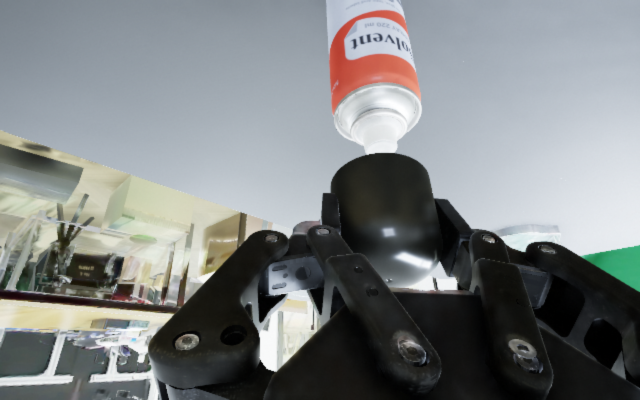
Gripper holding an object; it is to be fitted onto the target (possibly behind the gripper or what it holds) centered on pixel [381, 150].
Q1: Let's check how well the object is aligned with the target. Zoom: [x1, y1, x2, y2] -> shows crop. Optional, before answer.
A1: [290, 80, 520, 310]
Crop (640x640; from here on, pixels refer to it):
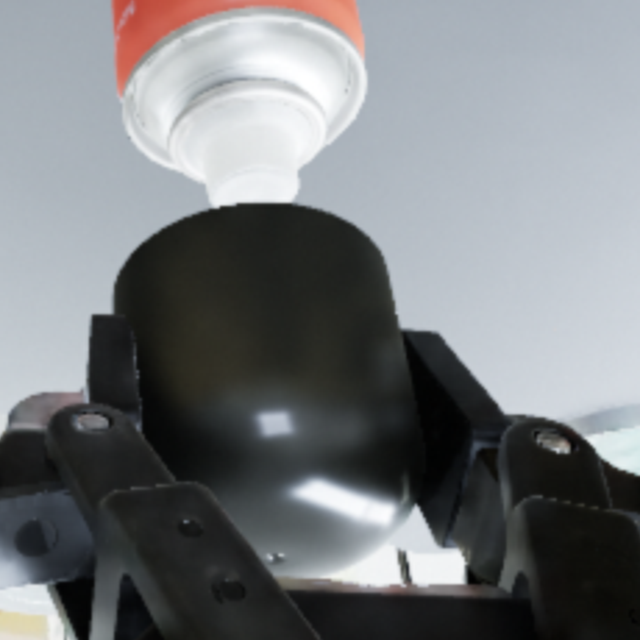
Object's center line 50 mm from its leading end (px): (272, 540)
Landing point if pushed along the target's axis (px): (237, 206)
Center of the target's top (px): (253, 196)
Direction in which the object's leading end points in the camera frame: [0.03, -0.79, 0.61]
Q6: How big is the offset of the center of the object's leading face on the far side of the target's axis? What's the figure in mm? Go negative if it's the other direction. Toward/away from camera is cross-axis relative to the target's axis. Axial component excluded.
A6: +2.9
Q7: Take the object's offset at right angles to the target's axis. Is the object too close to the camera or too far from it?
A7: Too far
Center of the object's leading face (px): (248, 299)
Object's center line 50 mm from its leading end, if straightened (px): (278, 561)
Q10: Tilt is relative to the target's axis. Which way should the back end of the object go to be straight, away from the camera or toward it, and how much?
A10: Away from the camera, 12 degrees.
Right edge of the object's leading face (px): (388, 282)
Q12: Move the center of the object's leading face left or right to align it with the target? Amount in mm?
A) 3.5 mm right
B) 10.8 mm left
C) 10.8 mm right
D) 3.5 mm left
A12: A
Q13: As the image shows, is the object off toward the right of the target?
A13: No
